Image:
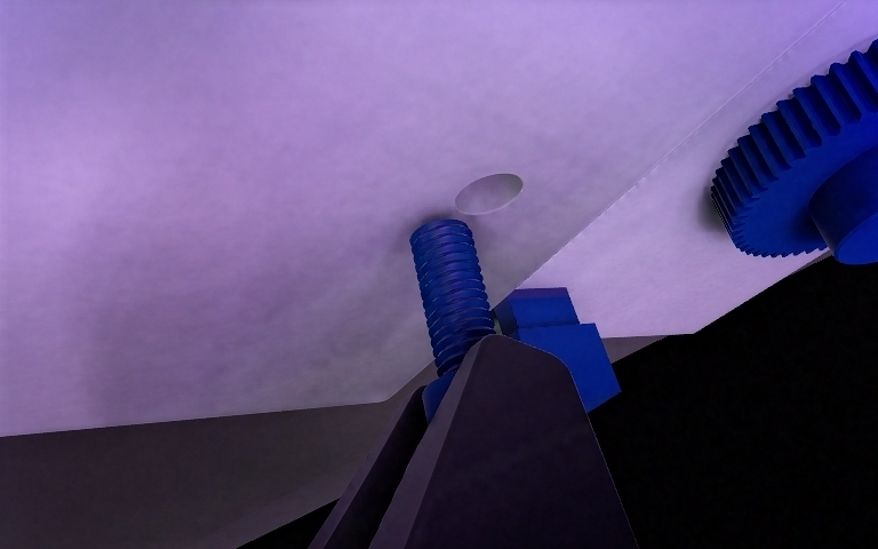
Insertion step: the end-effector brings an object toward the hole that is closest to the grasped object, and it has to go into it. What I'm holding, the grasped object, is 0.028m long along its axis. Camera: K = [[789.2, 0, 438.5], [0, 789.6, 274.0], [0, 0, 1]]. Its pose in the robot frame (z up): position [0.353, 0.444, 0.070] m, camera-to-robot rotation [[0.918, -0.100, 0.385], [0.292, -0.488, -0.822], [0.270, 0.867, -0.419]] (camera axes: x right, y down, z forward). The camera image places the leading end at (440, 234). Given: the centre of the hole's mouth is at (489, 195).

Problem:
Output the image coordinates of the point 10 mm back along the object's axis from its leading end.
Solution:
(457, 303)
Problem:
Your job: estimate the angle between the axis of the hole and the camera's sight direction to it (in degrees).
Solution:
61
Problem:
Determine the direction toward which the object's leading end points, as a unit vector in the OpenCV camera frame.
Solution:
[-0.21, -0.88, 0.43]
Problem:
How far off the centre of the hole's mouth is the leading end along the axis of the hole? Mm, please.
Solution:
2.6 mm
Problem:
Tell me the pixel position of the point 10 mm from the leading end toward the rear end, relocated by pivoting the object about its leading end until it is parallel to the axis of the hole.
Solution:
(462, 303)
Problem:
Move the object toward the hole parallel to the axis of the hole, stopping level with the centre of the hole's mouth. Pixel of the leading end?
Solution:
(434, 217)
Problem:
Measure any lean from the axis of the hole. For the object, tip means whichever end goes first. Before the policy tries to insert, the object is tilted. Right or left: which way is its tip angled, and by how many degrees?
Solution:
Right, 3 degrees
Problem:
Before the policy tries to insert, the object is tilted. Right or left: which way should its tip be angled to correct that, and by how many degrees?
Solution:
Left, 3 degrees
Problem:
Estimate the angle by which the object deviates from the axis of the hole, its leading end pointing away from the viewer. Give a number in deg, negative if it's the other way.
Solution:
1
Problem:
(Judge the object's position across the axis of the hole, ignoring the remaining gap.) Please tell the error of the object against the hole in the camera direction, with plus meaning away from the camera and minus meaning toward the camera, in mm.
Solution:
+1.0 mm
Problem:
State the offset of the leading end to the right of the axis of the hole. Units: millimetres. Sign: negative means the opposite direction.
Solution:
-7.6
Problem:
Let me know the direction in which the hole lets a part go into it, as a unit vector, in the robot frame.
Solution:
[0.00, 0.00, -1.00]
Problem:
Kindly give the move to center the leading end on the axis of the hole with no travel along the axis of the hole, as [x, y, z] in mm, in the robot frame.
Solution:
[6.2, 4.5, 0.0]
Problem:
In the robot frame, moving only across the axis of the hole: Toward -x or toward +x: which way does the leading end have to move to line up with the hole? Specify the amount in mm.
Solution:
6.2 mm +x
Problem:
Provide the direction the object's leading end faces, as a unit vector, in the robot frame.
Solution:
[0.06, 0.01, -1.00]
